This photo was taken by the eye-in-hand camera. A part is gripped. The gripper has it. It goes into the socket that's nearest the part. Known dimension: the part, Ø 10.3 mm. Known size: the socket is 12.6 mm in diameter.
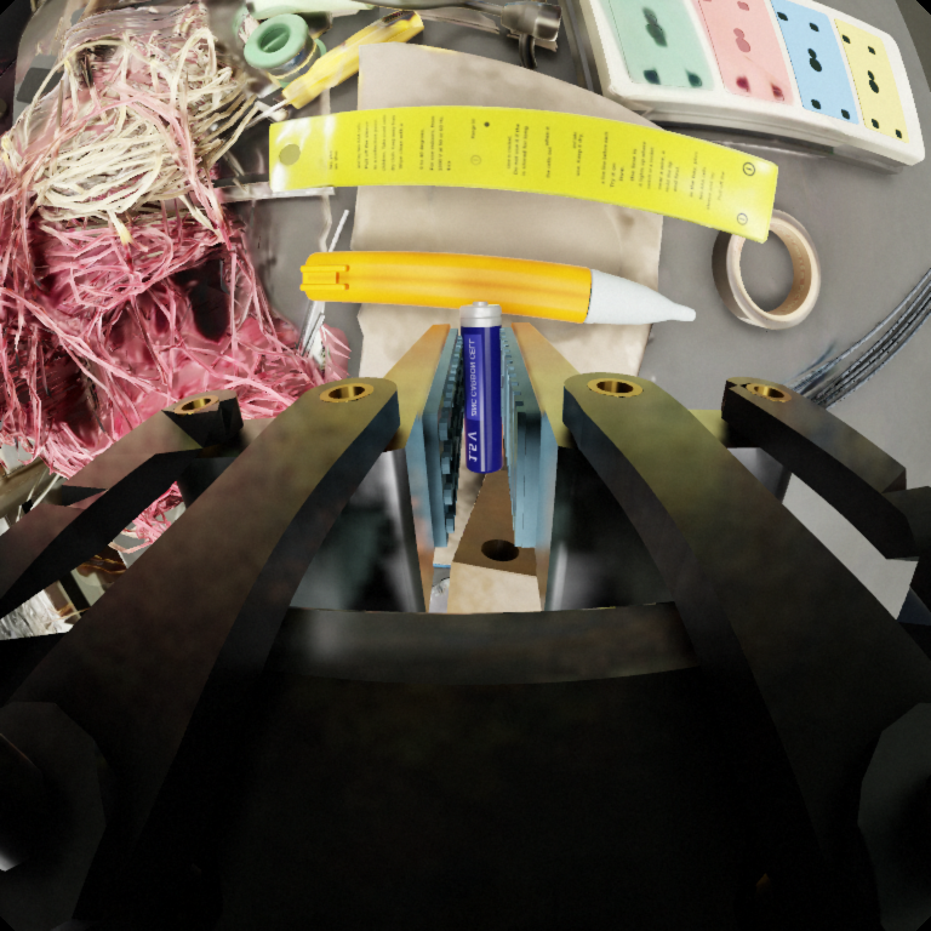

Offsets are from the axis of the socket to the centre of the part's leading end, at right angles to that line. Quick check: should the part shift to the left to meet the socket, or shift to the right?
It should shift to the right.

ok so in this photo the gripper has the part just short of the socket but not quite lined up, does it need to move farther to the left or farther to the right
farther to the right

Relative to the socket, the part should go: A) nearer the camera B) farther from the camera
B

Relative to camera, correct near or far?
Far

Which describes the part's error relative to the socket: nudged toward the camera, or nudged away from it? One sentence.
It's nudged toward the camera.

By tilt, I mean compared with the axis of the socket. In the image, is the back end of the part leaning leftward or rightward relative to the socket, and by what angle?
Leftward, 7°

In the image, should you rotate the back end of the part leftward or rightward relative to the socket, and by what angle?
Rightward, 7°
